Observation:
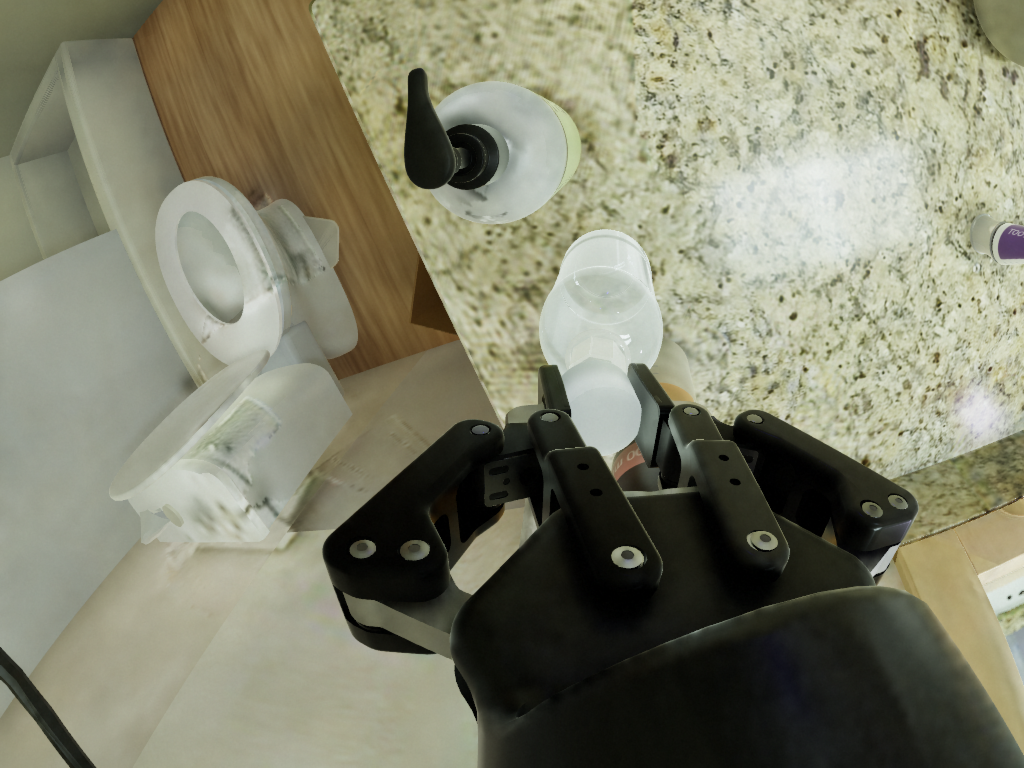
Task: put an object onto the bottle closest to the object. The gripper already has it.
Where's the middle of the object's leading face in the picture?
(592, 395)

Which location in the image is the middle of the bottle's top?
(595, 380)

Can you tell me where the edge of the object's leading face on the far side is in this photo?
(588, 429)

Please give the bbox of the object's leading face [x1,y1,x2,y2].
[553, 359, 631, 429]

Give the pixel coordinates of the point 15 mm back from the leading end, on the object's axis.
(600, 418)

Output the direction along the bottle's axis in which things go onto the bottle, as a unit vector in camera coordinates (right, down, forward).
[0.21, -0.49, 0.84]

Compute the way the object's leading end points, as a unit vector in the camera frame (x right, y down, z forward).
[-0.03, -0.48, 0.88]

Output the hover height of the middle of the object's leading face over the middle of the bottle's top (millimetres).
14.5 mm

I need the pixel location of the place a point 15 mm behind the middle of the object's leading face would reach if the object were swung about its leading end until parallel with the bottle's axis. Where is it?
(589, 418)

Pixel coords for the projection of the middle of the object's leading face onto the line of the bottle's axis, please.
(593, 400)

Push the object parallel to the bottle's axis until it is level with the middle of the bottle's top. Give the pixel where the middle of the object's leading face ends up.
(594, 376)

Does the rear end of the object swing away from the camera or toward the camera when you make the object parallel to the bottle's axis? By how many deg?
Away, 2°

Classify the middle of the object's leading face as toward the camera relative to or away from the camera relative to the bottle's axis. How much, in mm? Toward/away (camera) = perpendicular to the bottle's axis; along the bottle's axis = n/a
Toward, 1.7 mm

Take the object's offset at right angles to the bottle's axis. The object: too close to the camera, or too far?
Too close

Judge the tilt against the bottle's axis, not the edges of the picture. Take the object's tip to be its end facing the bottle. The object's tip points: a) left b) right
a

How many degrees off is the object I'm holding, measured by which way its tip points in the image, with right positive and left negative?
-14°
